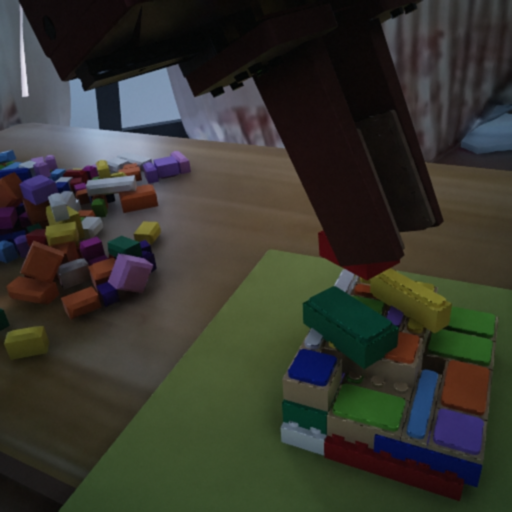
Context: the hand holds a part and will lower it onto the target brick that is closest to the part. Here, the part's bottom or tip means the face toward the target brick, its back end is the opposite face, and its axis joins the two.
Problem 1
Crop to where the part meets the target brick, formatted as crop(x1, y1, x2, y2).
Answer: crop(240, 190, 430, 380)
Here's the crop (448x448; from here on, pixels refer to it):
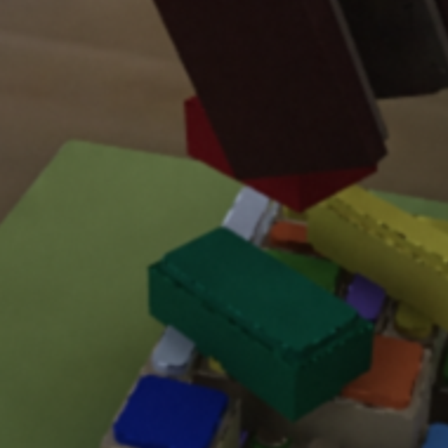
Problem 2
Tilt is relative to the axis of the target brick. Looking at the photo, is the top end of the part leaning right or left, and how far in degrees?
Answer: Left, 3°
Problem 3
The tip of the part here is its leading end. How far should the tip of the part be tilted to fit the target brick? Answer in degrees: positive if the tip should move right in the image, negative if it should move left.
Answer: -3°
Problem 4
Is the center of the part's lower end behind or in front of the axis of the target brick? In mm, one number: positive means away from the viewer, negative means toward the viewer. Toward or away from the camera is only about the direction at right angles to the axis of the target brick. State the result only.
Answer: 12.0
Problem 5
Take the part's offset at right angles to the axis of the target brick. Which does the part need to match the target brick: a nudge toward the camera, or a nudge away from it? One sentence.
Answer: It needs a nudge toward the camera.
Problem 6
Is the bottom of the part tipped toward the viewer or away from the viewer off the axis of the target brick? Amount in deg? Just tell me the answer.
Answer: toward, 1°
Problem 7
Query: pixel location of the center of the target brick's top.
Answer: (256,283)
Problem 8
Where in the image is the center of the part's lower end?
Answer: (279,163)
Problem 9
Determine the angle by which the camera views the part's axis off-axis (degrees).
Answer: 59°
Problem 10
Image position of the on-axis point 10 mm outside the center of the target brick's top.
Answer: (258,228)
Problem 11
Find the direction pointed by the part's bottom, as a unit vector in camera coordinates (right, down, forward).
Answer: [0.12, 0.86, 0.49]
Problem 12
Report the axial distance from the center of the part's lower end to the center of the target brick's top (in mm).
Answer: 13.7 mm
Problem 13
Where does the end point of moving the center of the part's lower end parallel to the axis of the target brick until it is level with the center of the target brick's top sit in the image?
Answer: (276,237)
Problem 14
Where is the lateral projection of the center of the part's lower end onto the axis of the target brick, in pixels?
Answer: (258,207)
